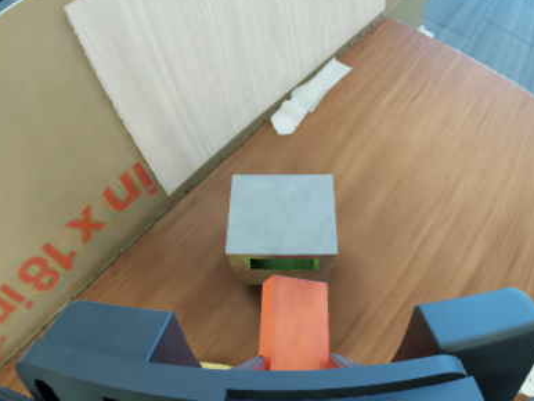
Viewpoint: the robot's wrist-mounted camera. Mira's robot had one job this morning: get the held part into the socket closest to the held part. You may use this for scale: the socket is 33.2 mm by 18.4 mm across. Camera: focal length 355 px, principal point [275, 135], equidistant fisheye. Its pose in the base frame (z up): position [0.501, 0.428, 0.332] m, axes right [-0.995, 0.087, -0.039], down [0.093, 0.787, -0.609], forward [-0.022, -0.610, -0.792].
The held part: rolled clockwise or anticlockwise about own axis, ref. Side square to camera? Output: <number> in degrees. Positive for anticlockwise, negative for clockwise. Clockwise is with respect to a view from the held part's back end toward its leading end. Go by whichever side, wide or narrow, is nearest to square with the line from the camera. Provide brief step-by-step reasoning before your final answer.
Across its leading end, its midline runs from [267, 278] to [320, 286]
Square to the camera, that would run from [265, 282] to [324, 282]
So it's rolled about 27° clockwise
Final answer: -27

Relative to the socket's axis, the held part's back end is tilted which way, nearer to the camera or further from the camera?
Nearer

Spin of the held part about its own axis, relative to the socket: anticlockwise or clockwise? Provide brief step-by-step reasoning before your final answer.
Across its leading end, its midline runs from [267, 278] to [320, 286]
Matched to the socket, that would run from [265, 282] to [324, 282]
So it's rolled about 26° clockwise
Final answer: Clockwise

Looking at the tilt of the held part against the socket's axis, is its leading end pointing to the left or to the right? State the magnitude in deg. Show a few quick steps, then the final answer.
Leading end at [295, 283]
30 mm back along its center line: [294, 343]
If it were straight, that would be at [294, 344]
The difference has a component of 0.7 px to the left
At about 2.23 px/mm, that's 0.7 / 2.23 = 0.3 mm
Its back end leans asin(0.3 / 30) = 1° that way, so its leading end points to the right
Final answer: Right, 1 deg

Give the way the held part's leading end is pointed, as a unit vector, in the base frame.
[-0.12, -0.99, -0.09]

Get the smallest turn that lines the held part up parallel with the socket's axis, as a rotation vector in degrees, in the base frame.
[-5, 1, 1]

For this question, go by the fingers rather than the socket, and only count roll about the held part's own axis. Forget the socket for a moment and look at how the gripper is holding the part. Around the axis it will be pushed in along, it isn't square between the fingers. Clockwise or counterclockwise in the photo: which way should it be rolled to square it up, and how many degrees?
counterclockwise, 28 degrees

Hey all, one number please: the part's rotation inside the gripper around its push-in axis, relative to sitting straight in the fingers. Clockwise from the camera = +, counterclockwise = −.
28°

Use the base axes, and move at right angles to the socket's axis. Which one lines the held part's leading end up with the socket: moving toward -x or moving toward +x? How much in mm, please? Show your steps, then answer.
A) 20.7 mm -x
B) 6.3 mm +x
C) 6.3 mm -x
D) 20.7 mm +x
Move to the right ≈ -6.4 mm, along [-0.99, 0.11, -0.01]
Move further from the camera ≈ 0.0 mm, along [0.01, 0.00, -1.00]
x: -6.4 × -0.99 + 0.0 × 0.01 = 6.3 mm
Final answer: B

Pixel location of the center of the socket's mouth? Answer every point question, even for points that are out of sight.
[281, 264]

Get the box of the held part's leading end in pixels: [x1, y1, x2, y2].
[262, 274, 327, 290]

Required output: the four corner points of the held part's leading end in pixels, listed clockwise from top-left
[262, 282], [273, 274], [327, 282], [313, 290]

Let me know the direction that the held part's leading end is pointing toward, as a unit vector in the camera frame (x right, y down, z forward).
[0.03, -0.73, 0.68]

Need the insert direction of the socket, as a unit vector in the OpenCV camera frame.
[0.02, -0.79, 0.61]

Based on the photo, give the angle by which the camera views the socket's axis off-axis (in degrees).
73 deg

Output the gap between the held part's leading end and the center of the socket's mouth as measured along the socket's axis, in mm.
9.5 mm

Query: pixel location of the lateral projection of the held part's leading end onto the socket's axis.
[281, 283]

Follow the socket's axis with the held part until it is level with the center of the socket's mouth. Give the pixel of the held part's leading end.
[295, 264]

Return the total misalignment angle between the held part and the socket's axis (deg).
5 deg
